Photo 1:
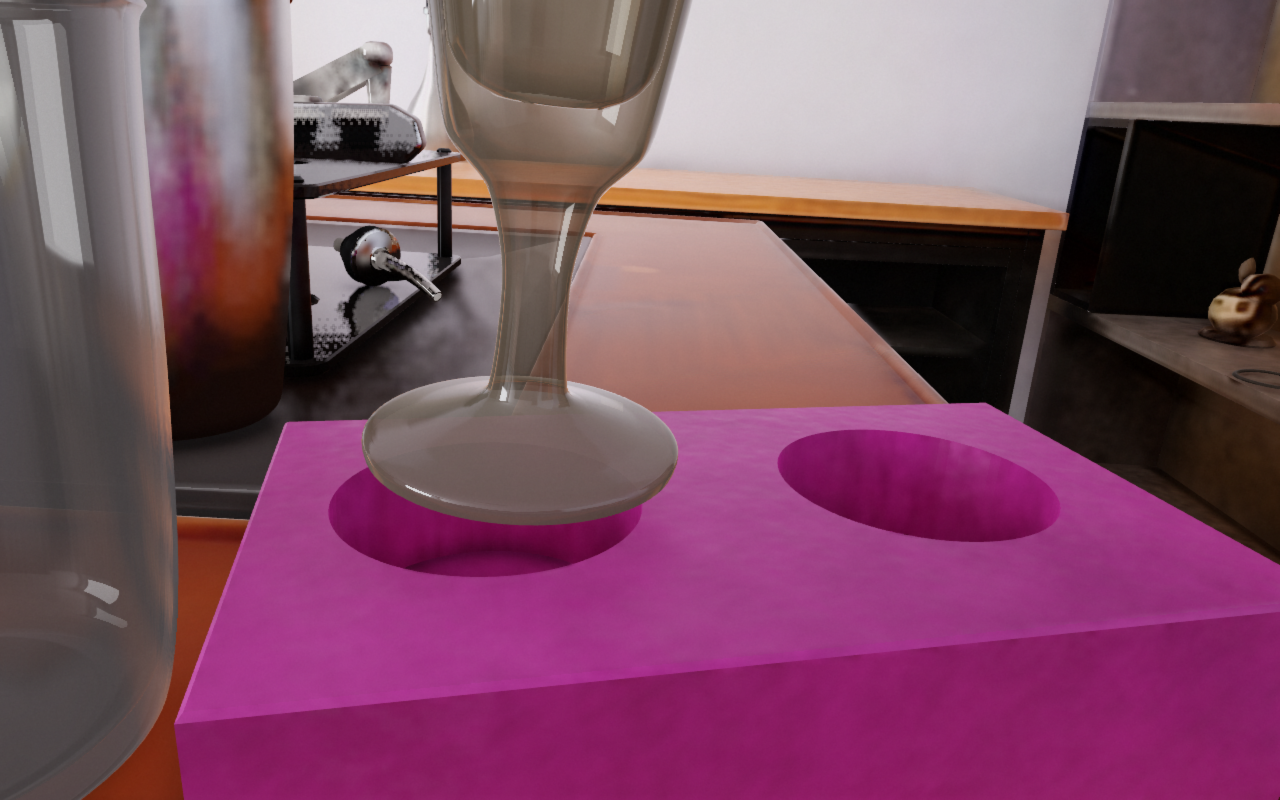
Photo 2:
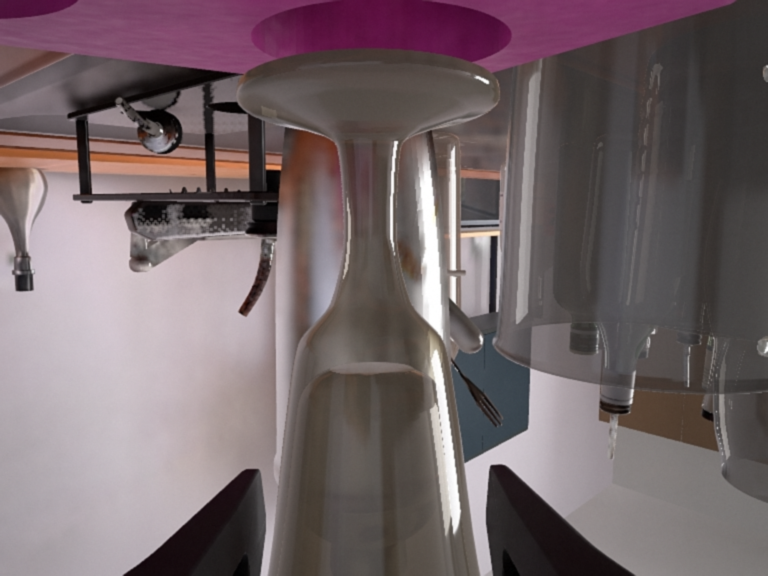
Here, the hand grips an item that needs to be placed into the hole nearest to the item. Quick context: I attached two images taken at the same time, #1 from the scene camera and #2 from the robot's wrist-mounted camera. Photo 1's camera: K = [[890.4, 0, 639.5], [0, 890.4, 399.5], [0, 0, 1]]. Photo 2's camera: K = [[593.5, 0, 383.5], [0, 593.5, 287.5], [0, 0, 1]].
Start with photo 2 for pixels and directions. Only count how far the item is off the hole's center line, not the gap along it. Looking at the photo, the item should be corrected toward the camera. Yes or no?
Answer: No
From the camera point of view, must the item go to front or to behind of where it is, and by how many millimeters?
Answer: To behind, 4.6 mm
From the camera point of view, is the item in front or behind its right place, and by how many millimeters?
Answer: In front, 4.6 mm
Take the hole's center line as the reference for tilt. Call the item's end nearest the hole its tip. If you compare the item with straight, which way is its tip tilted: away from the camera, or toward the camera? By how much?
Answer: Away from the camera, 4 degrees
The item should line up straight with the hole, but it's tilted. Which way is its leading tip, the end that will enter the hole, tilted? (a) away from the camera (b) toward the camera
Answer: a
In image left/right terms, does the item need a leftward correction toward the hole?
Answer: No
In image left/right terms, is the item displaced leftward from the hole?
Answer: Yes
